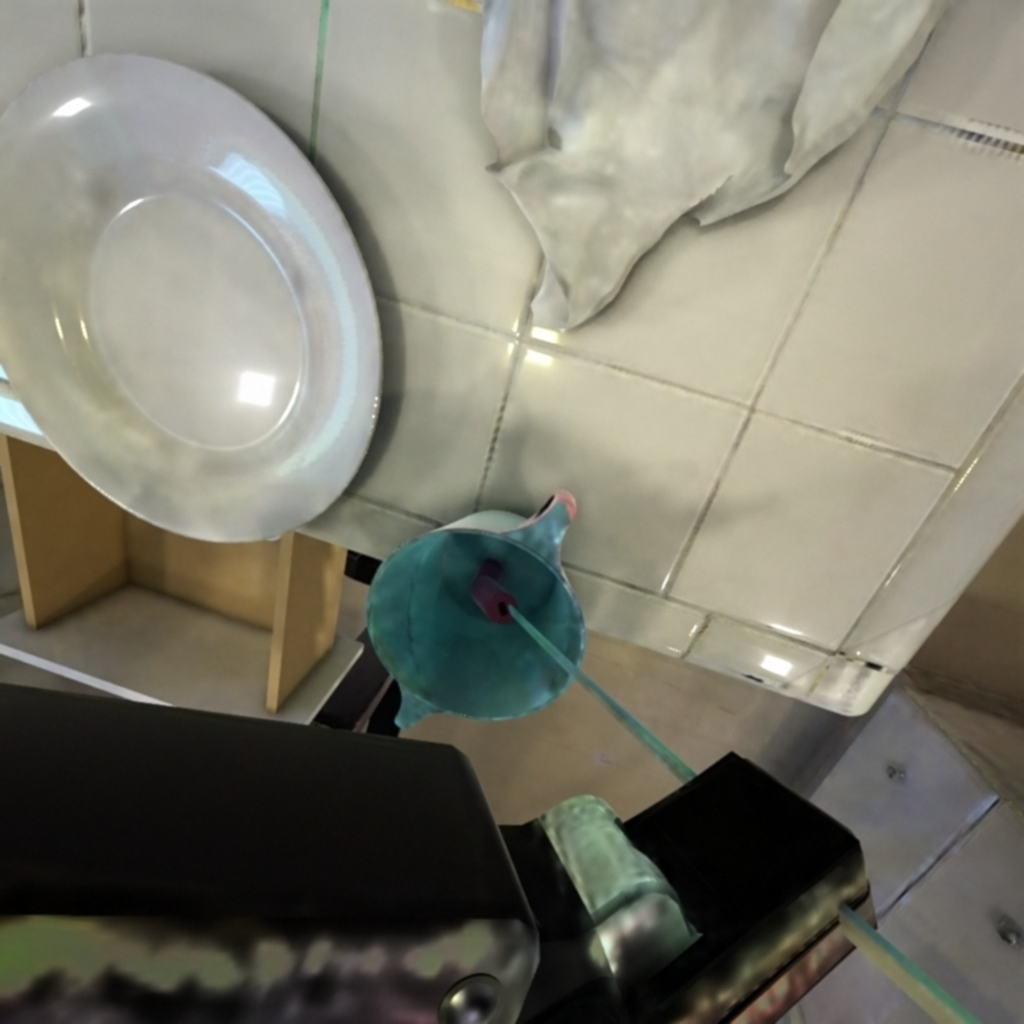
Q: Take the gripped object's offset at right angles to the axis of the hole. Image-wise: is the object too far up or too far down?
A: Too far up

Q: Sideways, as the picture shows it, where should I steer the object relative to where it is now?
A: Further left

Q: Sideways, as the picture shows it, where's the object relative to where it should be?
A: Too far right
